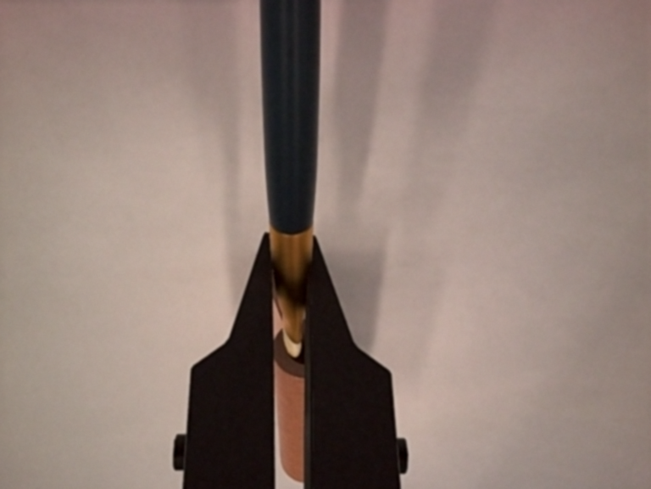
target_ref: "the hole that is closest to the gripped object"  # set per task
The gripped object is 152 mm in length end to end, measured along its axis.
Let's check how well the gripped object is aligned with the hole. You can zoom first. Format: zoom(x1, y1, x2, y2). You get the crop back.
zoom(190, 260, 350, 420)
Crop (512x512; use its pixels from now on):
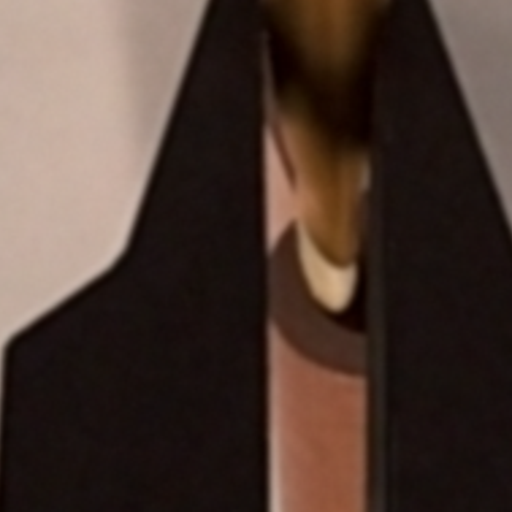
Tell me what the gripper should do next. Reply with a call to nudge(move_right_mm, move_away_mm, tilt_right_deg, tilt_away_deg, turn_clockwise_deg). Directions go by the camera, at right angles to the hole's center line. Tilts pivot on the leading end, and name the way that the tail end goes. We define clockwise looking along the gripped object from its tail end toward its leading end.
nudge(3.2, 4.1, -1, 1, 0)
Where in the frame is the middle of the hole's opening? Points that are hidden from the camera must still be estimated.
[373, 281]
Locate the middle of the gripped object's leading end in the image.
[325, 293]
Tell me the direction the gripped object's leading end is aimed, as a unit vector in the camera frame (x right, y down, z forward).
[-0.03, 0.61, 0.79]
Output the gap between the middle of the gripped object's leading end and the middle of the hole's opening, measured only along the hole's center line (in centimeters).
0.54 cm
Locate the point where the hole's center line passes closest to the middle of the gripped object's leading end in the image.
[373, 239]
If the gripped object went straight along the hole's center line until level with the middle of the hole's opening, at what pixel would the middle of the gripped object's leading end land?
[327, 334]
